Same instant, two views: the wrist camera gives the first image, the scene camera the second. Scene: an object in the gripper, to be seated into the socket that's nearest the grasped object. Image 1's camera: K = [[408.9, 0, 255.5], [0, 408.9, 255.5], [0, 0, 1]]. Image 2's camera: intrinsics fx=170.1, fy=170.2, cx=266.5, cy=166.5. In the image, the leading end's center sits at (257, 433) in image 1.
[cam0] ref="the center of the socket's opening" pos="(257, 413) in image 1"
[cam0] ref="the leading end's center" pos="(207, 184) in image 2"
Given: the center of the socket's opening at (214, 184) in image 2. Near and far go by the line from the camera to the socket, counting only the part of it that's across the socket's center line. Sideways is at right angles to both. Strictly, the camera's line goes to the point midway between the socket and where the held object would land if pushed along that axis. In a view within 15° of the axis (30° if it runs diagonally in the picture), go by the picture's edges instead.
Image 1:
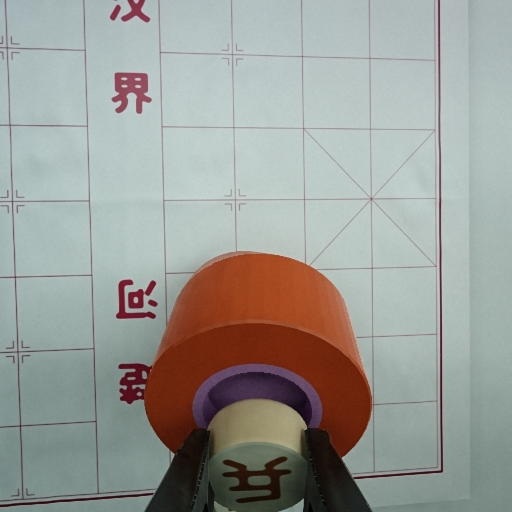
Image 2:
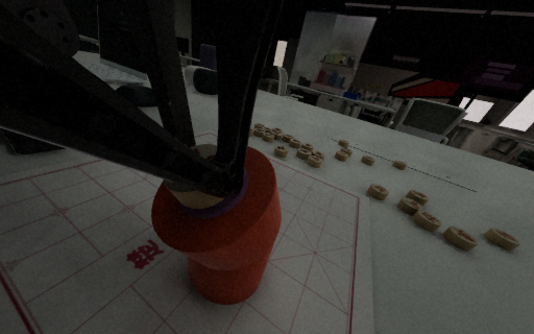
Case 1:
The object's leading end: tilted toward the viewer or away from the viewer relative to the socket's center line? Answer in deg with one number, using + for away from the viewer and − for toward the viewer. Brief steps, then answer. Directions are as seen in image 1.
If it were straight, the object would be seen about 51° from end-on
It's seen about 50° from end-on
Its tail end leans 51 - 50 = 1° toward the viewer, so its leading end points away from the viewer
So: 1
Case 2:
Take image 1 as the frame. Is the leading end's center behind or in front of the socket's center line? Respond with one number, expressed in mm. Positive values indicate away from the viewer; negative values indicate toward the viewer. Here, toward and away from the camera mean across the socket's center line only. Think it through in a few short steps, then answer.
Image 1: leading end at (257, 433), socket at (257, 413)
Image 2: leading end at (207, 184), socket at (214, 184)
Let g be the gap along the axis, d the offset away from image 1's camera, and s the offset to the right in image 1
s ≈ 0.3 mm
In image 1 it looks 4.7 mm out along the axis: 0.75 g + 0.66 d = 4.7
In image 2 it looks -2.2 mm across the axis (right is positive): -0.92 d + 0.4 s = -2.2
Solving: g = 4.0 mm, d = 2.5 mm
So: 2.5
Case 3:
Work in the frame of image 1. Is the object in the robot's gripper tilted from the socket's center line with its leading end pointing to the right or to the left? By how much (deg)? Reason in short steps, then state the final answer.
Leading end at (257, 433)
10 mm back along its center line: (257, 470)
If it were straight, that would be at (256, 471)
The difference has a component of 1.3 px to the right
At about 4.46 px/mm, that's 1.3 / 4.46 = 0.3 mm
Its tail end leans asin(0.3 / 10) = 2° that way, so its leading end points to the left
So: Left, 2°
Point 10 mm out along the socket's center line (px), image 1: (255, 448)
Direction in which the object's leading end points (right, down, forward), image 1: [0.00, -0.45, 0.89]
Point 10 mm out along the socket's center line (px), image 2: (205, 170)
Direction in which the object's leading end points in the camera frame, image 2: [0.10, 0.66, 0.74]
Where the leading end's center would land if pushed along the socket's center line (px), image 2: (210, 189)
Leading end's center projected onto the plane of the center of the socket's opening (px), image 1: (258, 419)
